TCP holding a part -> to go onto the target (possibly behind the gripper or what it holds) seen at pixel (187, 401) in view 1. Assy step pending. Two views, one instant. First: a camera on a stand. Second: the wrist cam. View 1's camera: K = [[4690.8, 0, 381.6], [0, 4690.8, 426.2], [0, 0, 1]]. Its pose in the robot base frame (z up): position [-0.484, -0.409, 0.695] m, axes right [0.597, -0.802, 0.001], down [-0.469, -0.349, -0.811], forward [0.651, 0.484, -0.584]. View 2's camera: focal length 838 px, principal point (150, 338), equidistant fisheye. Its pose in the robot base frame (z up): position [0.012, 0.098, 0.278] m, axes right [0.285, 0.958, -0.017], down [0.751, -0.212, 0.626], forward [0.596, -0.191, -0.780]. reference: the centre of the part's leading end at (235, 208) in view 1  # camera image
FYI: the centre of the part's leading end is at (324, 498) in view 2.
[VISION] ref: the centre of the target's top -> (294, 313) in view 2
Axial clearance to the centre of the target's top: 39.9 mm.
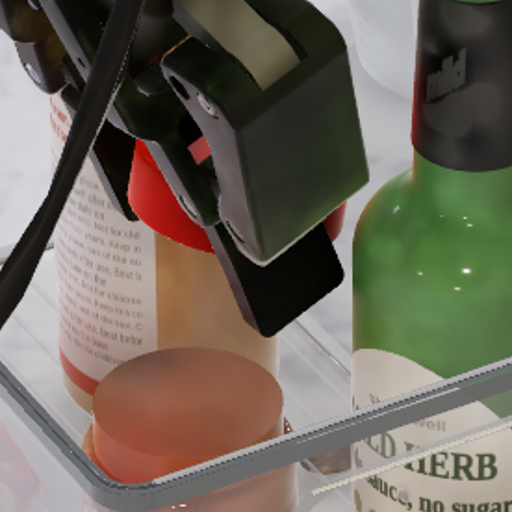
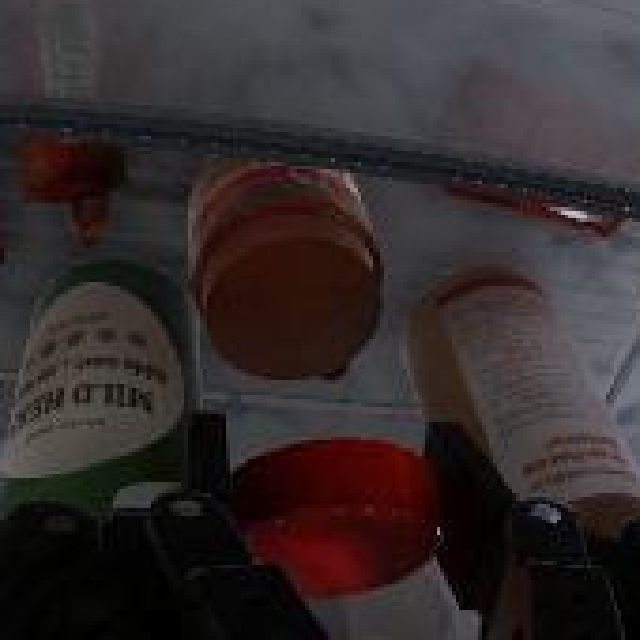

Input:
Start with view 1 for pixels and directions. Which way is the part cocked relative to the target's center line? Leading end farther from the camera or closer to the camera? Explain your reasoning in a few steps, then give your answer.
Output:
If it were straight, the part would be seen about 57° from end-on
It's seen about 64° from end-on
Its tail end leans 64 - 57 = 7° farther from the camera, so its leading end points closer to the camera
Answer: Closer

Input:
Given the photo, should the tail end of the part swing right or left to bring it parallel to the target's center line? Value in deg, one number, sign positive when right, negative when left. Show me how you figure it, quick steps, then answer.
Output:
Leading end at (235, 208)
10 mm back along its center line: (242, 164)
If it were straight, that would be at (234, 167)
The difference has a component of 7.8 px right
At about 4.94 px/mm, that's 7.8 / 4.94 = 1.6 mm
Its tail end leans asin(1.6 / 10) = 9° that way, so its leading end points left
Answer: -9

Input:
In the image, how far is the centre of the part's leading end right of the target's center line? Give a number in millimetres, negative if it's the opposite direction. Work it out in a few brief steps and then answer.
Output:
Leading end at (235, 208), target at (187, 401)
Gap along the axis ≈ 39.9 mm
Pushed straight on, it lands at (238, 368)
Its miss has a component of 52.0 px right
Scale that way ≈ 4.82 px/mm
Offset = 52.0 / 4.82 = 10.8 mm
Answer: 10.8

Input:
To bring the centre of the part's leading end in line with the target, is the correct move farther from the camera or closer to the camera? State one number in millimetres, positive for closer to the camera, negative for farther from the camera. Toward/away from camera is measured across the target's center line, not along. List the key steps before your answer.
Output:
View 1: leading end at (235, 208), target at (187, 401)
View 2: leading end at (324, 498), target at (294, 313)
Let g be the gap along the axis, d the offset away from view 1's camera, and s the offset to the right in view 1
s ≈ 10.8 mm
In view 1 it looks 39.0 mm out along the axis: 0.81 g + 0.58 d = 39.0
In view 2 it looks -0.7 mm across the axis (right is positive): 0.65 d - 0.76 s = -0.7
Solving: g = 39.9 mm, d = 11.6 mm
Answer: 11.6
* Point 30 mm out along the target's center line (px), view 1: (184, 281)
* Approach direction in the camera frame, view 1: [0.00, 0.81, 0.58]
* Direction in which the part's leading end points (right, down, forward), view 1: [-0.15, 0.86, 0.48]
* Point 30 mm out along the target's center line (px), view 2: (312, 408)
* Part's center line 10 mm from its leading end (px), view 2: (329, 544)
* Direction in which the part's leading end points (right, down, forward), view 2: [0.02, -0.76, 0.65]
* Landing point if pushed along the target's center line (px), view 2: (301, 367)

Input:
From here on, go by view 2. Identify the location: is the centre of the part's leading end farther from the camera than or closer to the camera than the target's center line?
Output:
Farther
